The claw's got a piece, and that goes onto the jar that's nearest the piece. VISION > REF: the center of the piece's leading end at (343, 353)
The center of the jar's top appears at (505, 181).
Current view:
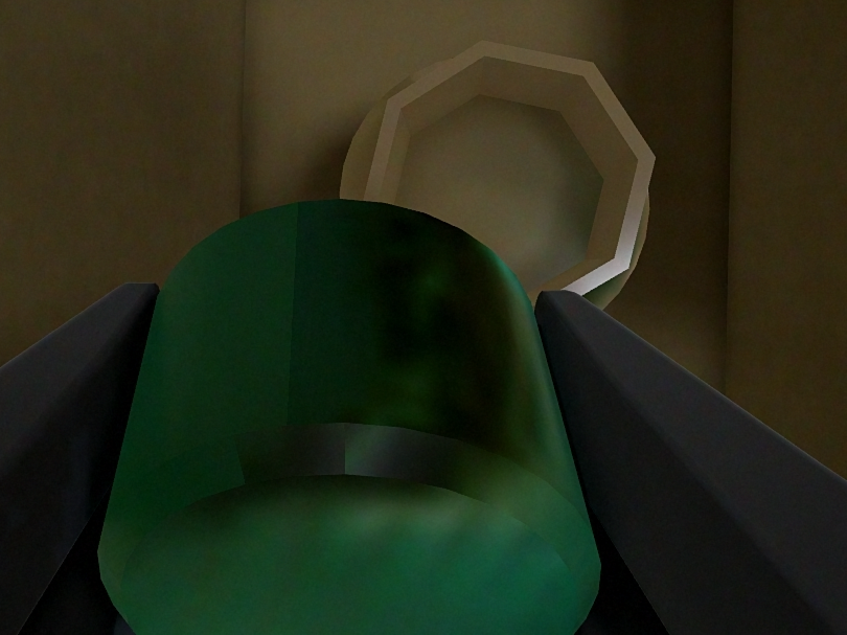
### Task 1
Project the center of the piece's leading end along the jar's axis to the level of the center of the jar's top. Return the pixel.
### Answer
(357, 341)
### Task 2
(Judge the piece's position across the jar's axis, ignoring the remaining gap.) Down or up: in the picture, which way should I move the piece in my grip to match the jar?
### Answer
up
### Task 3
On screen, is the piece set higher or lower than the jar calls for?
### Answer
lower
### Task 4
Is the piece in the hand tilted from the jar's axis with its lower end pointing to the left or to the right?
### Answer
left
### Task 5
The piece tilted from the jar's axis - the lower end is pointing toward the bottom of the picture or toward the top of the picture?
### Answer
up
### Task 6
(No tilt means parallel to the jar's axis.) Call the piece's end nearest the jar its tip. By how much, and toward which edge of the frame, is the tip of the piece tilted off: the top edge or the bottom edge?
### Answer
38° toward the top edge
